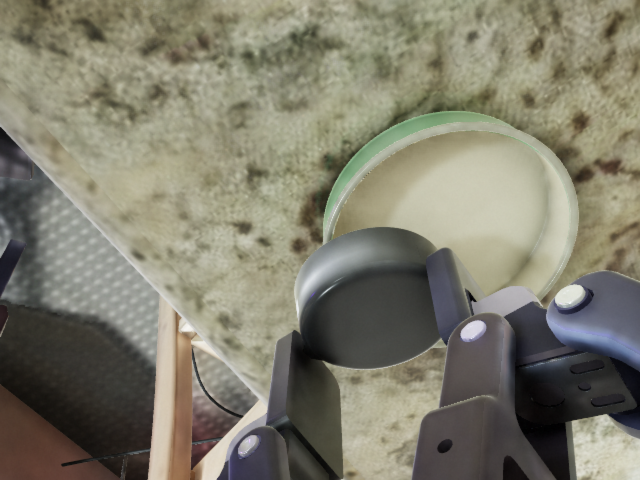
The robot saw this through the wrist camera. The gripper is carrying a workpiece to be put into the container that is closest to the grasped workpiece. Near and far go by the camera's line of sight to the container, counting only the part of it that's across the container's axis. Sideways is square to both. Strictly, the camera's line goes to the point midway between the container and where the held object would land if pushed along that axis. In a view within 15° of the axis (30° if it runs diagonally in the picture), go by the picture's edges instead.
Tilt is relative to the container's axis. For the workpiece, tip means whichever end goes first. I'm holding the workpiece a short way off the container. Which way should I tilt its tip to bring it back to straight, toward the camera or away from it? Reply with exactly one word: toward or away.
away
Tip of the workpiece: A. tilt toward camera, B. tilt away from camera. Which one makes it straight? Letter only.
B
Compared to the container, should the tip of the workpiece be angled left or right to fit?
Left.
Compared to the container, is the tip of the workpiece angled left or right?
Right.
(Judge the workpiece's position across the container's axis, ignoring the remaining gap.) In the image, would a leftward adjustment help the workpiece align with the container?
No
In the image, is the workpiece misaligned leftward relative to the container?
Yes
